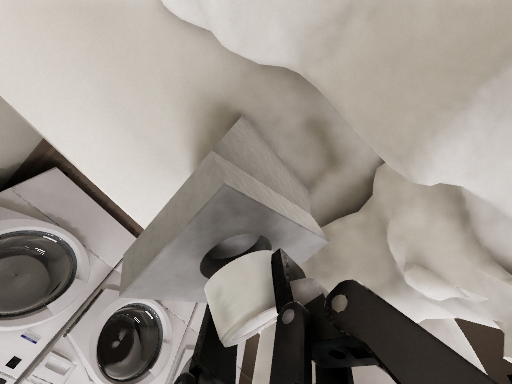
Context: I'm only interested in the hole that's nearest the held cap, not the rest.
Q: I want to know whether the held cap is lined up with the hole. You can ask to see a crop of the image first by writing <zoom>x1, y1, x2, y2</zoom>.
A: <zoom>150, 180, 330, 360</zoom>
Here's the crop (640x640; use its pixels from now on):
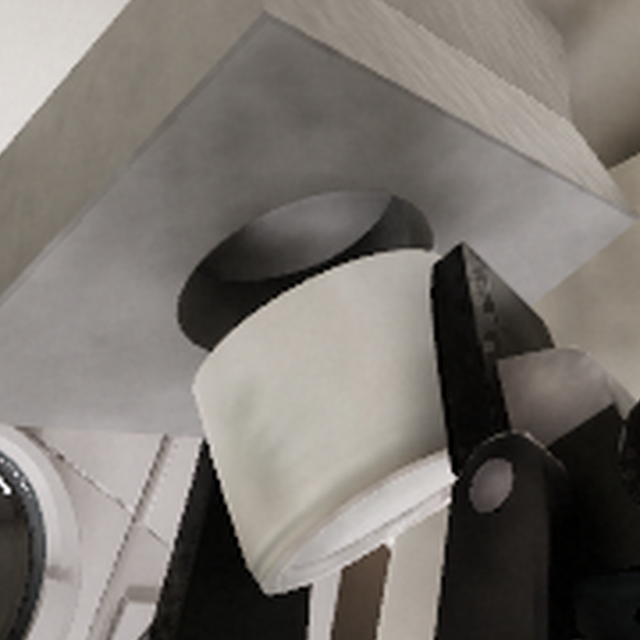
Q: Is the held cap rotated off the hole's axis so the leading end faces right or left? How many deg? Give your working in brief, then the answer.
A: Leading end at (331, 328)
20 mm back along its center line: (384, 454)
If it were straight, that would be at (373, 454)
The difference has a component of 10.9 px right
At about 7.12 px/mm, that's 10.9 / 7.12 = 1.5 mm
Its rear end leans asin(1.5 / 20) = 4° that way, so its leading end points left
So: 4° left
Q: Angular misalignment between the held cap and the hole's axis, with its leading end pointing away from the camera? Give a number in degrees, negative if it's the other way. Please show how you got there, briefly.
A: If it were straight, the held cap would be seen about 62° from end-on
It's seen about 71° from end-on
Its rear end leans 71 - 62 = 9° away from the camera, so its leading end points towards the camera
So: -9
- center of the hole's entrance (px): (313, 281)
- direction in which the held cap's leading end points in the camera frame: [-0.42, -0.69, 0.59]
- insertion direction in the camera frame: [-0.34, -0.62, 0.70]
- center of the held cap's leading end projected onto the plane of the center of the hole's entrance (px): (312, 274)
